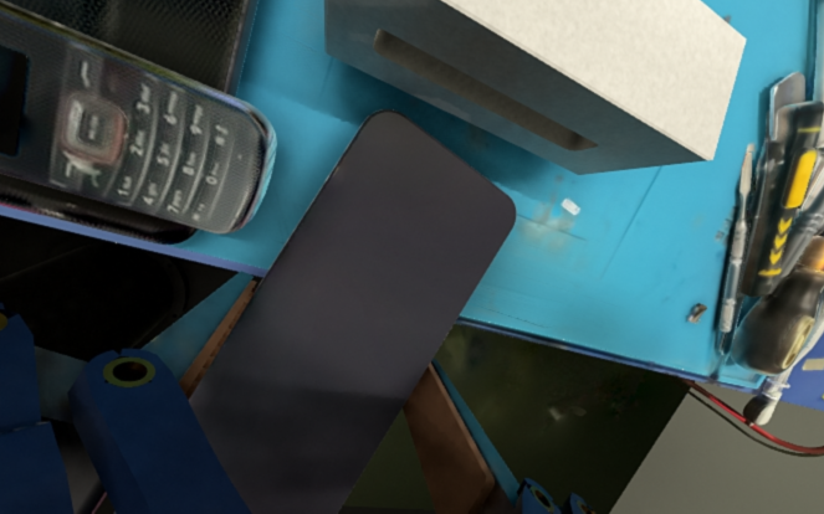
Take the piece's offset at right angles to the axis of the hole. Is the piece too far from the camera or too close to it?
Too far from the camera, by 27.6 mm.
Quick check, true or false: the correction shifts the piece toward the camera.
True
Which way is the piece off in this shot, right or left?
It's off to the left.
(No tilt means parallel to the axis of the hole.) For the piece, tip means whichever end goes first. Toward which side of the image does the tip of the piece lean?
Right
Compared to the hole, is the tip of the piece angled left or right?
Right.
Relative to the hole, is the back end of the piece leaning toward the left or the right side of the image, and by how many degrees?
Toward the left side, 14 degrees
